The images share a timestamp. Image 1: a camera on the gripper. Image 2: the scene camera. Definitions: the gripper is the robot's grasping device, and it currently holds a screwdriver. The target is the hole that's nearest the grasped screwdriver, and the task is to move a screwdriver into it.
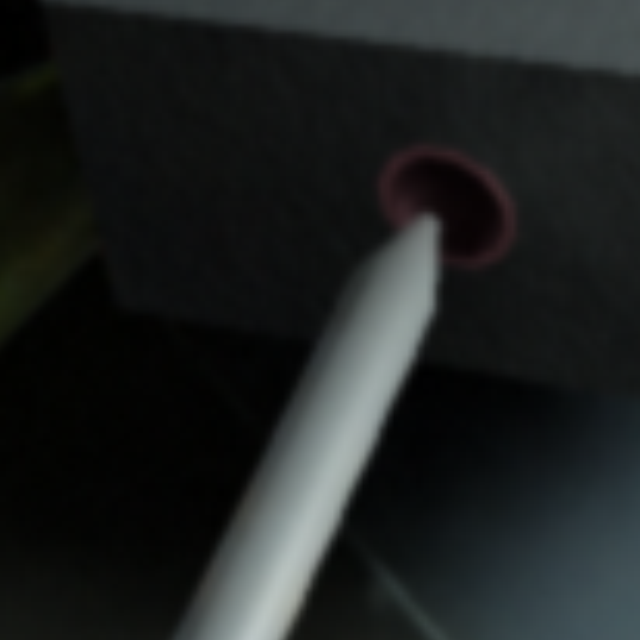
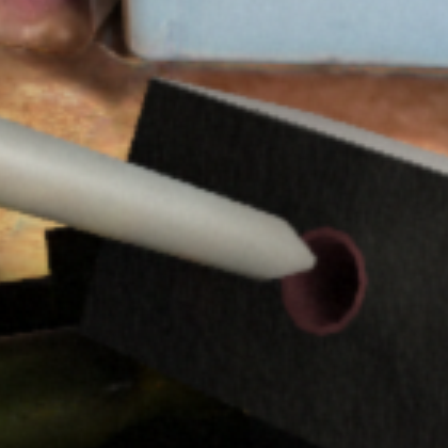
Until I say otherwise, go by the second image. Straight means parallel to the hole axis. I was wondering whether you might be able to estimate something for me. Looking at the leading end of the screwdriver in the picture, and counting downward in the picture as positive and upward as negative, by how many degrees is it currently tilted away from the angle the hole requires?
+5°
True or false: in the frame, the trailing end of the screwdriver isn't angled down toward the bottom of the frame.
True
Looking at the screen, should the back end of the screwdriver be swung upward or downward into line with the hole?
downward
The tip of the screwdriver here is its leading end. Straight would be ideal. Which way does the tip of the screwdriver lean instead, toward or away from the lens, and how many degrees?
Away from the lens, 11°
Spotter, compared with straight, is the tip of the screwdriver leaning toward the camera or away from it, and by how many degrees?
Away from the camera, 11°
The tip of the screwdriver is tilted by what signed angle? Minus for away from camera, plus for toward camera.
-11°
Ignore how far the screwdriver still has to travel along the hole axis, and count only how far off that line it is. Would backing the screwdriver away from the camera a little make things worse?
No
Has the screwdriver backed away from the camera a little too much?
No
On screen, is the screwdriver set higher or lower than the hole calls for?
higher
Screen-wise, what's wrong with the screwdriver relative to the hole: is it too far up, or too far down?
It's too far up on the screen.
